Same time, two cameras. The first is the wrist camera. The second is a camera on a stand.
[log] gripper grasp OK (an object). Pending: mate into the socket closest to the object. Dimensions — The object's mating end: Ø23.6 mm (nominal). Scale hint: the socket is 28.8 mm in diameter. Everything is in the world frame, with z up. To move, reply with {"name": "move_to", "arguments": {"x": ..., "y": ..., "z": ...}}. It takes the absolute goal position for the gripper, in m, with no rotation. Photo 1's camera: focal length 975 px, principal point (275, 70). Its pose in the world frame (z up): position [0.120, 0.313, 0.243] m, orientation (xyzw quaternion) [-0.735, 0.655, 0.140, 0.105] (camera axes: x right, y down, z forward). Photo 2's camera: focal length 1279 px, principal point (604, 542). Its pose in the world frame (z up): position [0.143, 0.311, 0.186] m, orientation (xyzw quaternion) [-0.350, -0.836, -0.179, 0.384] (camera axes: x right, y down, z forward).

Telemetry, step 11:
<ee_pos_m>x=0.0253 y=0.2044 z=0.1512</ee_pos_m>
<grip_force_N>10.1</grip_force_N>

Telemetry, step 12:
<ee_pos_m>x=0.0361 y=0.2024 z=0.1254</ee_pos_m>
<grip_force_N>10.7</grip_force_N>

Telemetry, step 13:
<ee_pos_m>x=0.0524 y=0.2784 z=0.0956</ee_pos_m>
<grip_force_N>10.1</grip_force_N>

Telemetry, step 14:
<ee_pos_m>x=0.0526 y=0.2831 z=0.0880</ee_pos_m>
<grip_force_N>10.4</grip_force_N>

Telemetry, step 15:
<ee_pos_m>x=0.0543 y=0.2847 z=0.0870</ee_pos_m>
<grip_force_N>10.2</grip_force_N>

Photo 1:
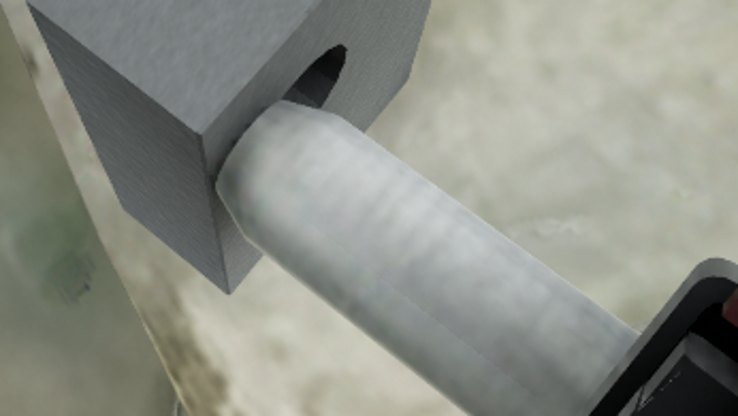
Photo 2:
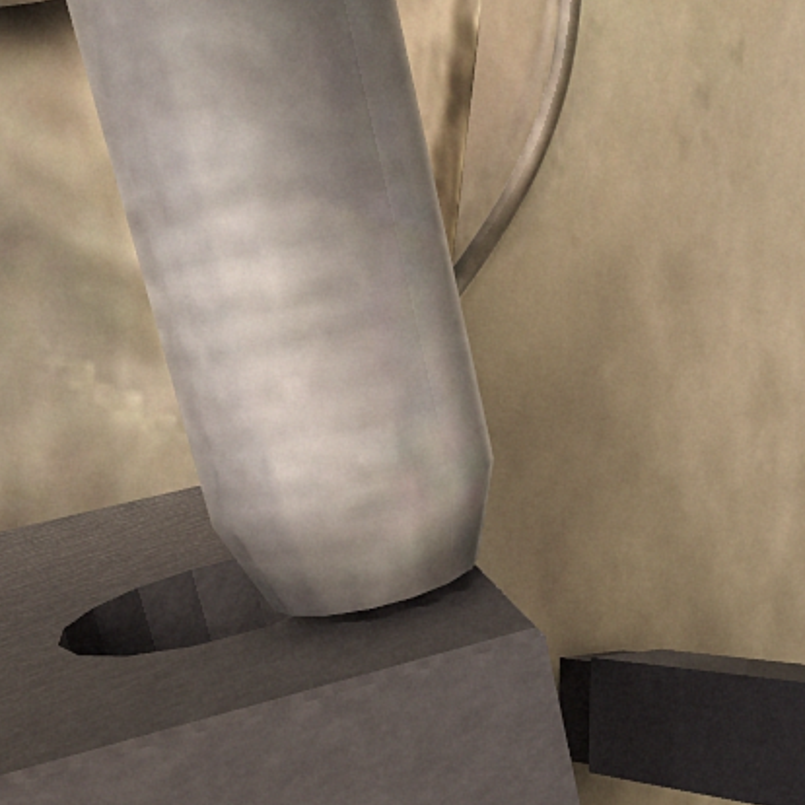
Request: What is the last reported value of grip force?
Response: 10.2 N

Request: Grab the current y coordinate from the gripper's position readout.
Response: 0.2847
